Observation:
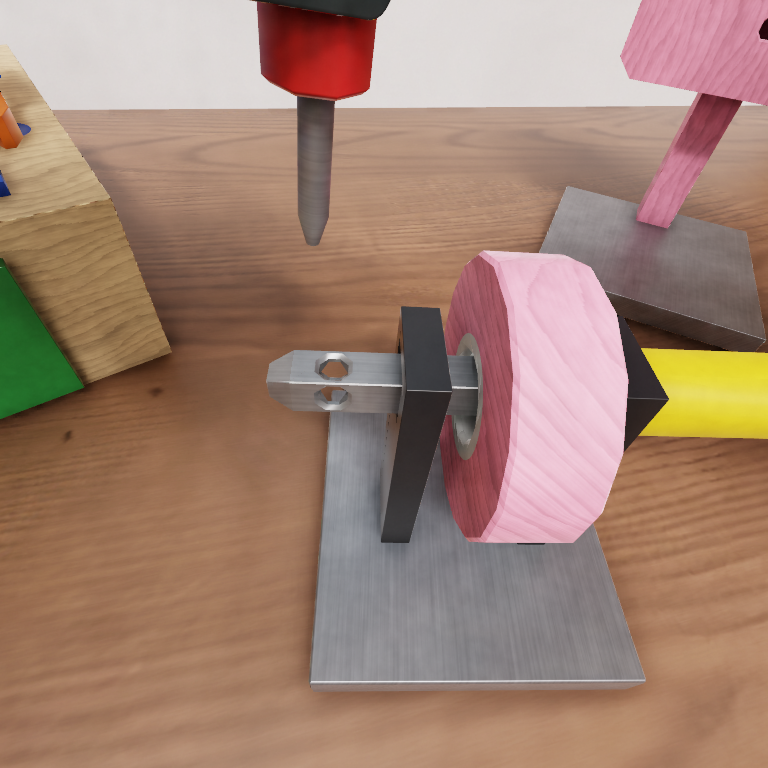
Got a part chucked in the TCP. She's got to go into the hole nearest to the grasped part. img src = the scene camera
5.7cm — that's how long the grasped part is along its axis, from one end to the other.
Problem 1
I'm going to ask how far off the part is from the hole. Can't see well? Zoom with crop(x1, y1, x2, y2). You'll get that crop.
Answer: crop(60, 0, 520, 460)
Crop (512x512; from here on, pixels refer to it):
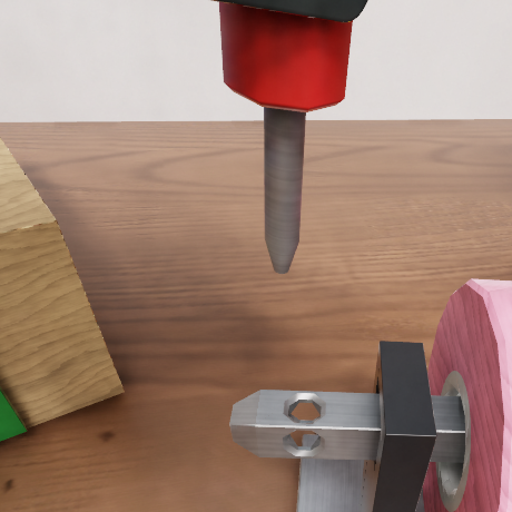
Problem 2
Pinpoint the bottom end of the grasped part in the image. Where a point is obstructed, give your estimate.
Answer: [281, 271]
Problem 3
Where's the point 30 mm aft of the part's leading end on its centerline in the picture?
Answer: [286, 63]
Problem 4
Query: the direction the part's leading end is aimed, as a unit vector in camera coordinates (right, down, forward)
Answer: [-0.14, 0.63, 0.76]
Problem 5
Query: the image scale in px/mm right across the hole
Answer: 4.7
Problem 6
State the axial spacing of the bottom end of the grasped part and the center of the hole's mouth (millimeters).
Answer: 31.6 mm
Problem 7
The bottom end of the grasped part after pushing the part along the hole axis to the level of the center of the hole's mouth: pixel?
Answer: [288, 399]
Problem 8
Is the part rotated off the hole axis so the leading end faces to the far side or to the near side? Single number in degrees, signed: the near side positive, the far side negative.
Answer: -2
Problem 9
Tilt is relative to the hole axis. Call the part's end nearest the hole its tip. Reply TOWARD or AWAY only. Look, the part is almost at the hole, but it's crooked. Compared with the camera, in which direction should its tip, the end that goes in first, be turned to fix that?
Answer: TOWARD
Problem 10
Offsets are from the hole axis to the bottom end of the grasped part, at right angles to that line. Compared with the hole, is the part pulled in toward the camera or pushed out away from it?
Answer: Pushed out
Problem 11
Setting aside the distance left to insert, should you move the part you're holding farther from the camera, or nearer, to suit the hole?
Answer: Nearer
